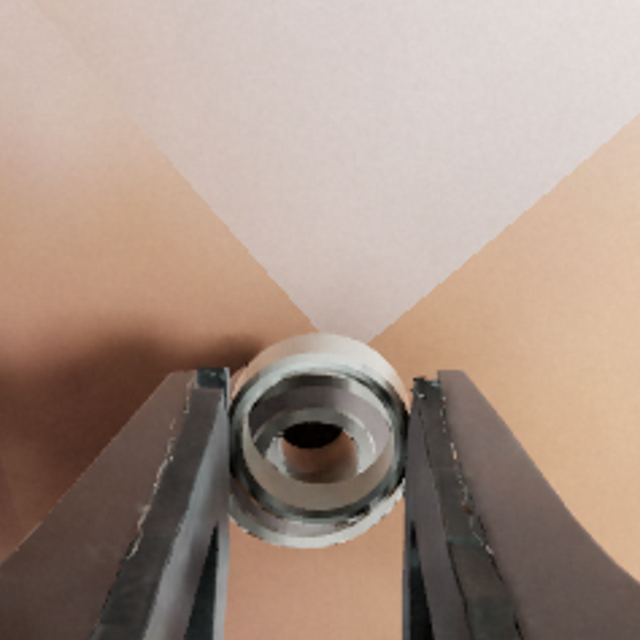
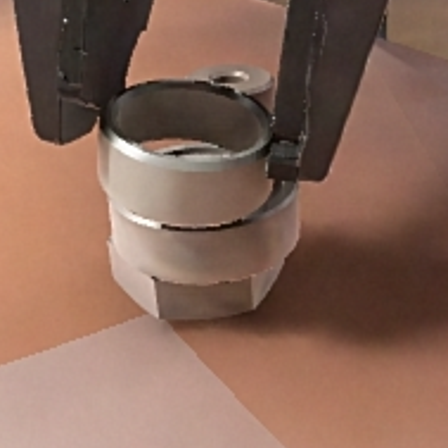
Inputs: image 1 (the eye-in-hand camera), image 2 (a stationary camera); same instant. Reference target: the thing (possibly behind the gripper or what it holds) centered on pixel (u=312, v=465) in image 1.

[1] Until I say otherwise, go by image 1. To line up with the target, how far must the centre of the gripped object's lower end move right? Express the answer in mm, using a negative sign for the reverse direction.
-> -2.1
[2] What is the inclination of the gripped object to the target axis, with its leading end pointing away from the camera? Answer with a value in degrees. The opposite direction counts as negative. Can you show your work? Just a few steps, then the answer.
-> If it were straight, the gripped object would be seen about 29° from end-on
It's seen about 22° from end-on
Its rear end leans 29 - 22 = 7° towards the camera, so its leading end points away from the camera
Final answer: 7
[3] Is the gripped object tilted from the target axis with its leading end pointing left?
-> no
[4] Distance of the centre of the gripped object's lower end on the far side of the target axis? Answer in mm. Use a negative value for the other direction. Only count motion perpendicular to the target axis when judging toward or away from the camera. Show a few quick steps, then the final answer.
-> Image 1: leading end at (319, 417), target at (312, 465)
Image 2: leading end at (185, 177), target at (202, 178)
Let g be the gap along the axis, d the offset away from image 1's camera, and s the offset to the right in image 1
s ≈ 2.1 mm
In image 1 it looks -4.4 mm out along the axis: 0.51 g + 0.86 d - 0.02 s = -4.4
In image 2 it looks 0.2 mm out along the axis: 0.9 g + 0.43 d - 0.02 s = 0.2
Solving: g = 3.8 mm, d = -7.3 mm
Final answer: -7.3
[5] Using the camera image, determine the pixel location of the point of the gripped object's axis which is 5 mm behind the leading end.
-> (318, 436)
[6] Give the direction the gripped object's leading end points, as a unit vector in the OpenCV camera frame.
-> [0.03, -0.17, 0.98]
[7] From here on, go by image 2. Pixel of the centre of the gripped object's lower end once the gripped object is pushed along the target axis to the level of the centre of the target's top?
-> (188, 211)
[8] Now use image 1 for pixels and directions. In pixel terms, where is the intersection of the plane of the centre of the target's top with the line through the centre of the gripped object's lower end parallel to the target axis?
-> (314, 399)
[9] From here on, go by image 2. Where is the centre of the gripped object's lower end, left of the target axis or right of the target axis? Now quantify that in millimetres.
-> 1.8 mm left
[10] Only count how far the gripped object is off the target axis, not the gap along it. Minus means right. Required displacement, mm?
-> -1.8 mm
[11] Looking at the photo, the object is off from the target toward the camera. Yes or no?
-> Yes
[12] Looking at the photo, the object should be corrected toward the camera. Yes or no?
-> No
